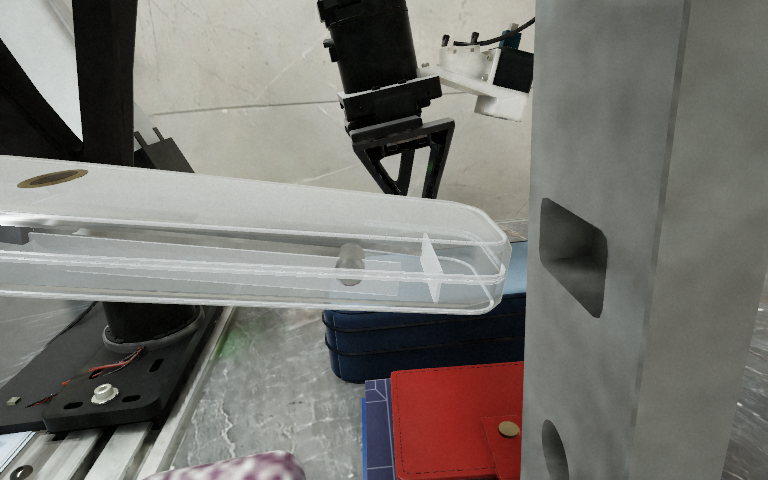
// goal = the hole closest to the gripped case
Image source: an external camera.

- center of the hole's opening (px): [567, 250]
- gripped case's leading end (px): [493, 254]
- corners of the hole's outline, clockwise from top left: [541, 193], [609, 235], [601, 324], [538, 261]
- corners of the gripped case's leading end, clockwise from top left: [484, 206], [519, 241], [504, 314], [473, 264]
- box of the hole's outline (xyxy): [538, 193, 609, 324]
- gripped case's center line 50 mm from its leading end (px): [264, 235]
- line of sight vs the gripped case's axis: 72°
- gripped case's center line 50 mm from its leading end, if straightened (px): [267, 273]
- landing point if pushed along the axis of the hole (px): [565, 249]
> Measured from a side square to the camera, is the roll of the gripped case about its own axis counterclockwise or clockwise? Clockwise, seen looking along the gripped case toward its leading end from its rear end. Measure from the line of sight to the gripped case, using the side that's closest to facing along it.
clockwise
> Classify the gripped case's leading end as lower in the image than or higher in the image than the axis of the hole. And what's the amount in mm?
higher, 0.4 mm
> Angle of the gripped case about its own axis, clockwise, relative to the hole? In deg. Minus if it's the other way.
0
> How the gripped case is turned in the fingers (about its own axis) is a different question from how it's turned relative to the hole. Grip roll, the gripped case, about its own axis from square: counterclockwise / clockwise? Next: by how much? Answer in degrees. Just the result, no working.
counterclockwise, 1°
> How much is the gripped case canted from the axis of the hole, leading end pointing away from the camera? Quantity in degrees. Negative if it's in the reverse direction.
5
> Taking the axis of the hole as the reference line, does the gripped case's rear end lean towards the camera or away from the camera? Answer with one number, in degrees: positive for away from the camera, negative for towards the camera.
-5
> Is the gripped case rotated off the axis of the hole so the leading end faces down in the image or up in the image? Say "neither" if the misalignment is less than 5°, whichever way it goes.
down
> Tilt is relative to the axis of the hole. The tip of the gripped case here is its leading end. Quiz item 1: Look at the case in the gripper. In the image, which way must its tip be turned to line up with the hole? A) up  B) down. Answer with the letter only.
A
